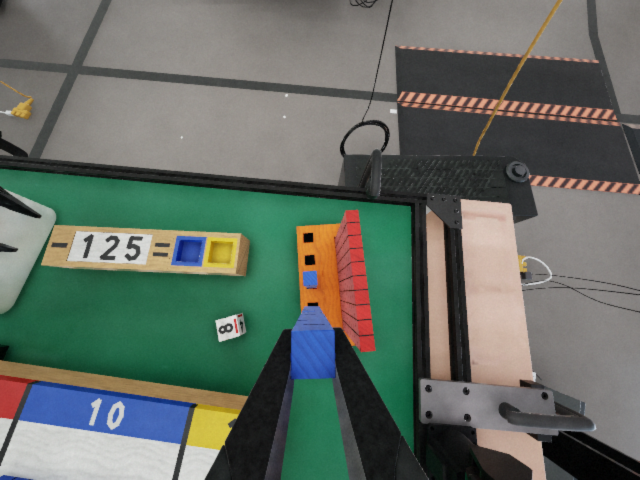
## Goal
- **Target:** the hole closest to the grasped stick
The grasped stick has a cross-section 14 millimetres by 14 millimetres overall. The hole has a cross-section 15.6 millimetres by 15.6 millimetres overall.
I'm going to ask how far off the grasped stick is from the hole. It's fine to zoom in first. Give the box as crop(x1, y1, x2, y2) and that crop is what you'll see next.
crop(260, 260, 360, 360)
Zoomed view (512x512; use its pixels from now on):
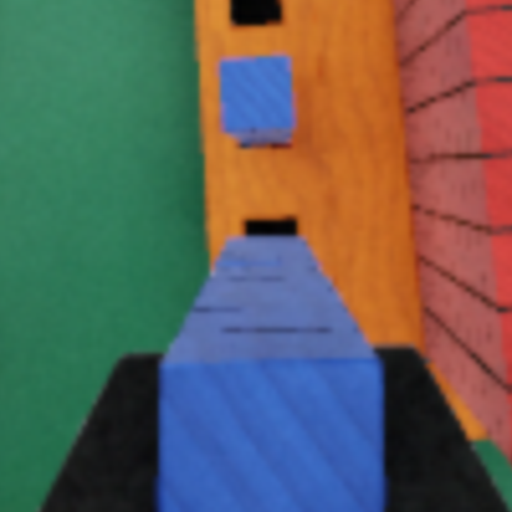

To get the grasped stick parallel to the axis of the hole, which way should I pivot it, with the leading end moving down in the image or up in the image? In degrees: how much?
0 degrees

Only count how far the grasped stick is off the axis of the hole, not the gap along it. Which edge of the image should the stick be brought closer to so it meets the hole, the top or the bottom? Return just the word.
bottom

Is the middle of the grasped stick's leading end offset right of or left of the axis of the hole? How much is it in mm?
0.0 mm
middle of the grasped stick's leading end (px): (265, 276)
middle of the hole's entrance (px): (271, 246)
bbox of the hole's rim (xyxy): [241, 214, 301, 278]
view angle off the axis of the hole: 4 degrees
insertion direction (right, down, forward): [-0.02, 0.23, 0.97]
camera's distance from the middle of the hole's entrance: 33.9 cm
